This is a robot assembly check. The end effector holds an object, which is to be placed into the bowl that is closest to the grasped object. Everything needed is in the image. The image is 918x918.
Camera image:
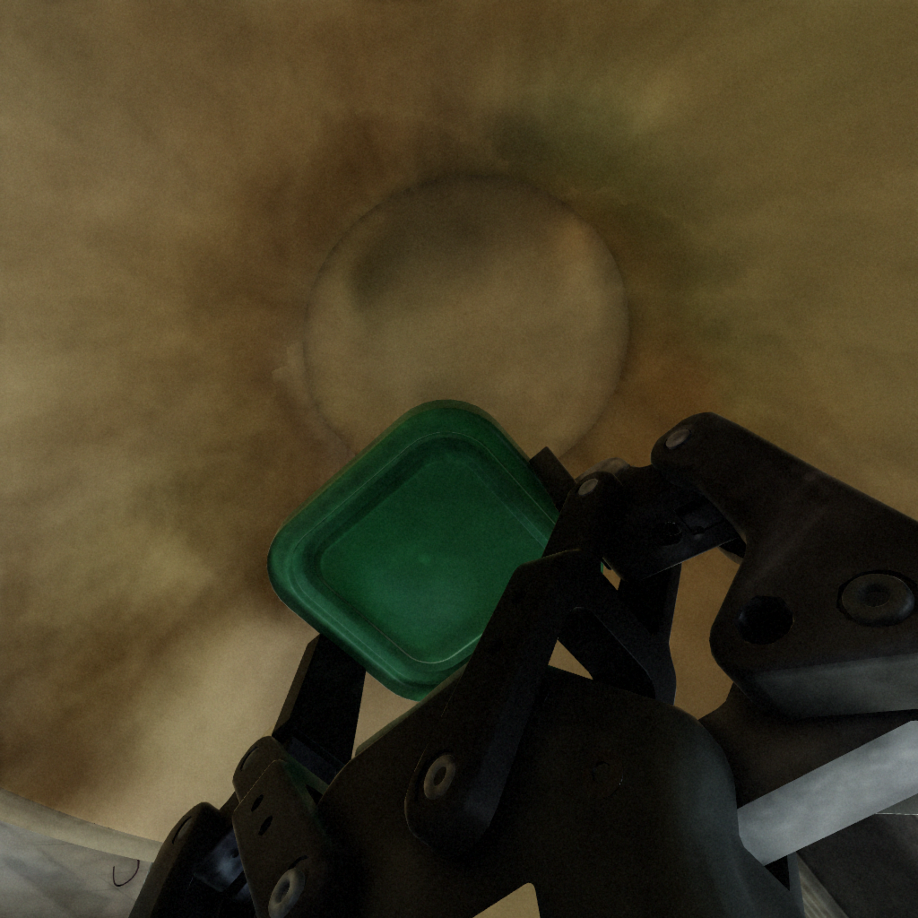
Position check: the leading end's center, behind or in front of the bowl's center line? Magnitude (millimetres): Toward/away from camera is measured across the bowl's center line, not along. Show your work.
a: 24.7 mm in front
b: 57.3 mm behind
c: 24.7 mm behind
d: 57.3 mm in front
Leading end at [438, 556], bowl at [510, 456]
Gap along the axis ≈ 14.6 mm
Pushed straight in, it lands at [437, 525]
Its miss has a component of 59.3 px away from the viewer
Scale that way ≈ 2.4 px/mm
Offset = 59.3 / 2.4 = 24.7 mm
Answer: c

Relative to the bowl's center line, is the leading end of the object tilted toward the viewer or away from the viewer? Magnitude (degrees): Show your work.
If it were straight, the object would be seen about 45° from end-on
It's seen about 31° from end-on
Its tail end leans 45 - 31 = 14° toward the viewer, so its leading end points away from the viewer
Answer: away, 14°
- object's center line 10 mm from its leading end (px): [438, 574]
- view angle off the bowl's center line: 35°
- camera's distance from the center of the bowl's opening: 15.4 cm
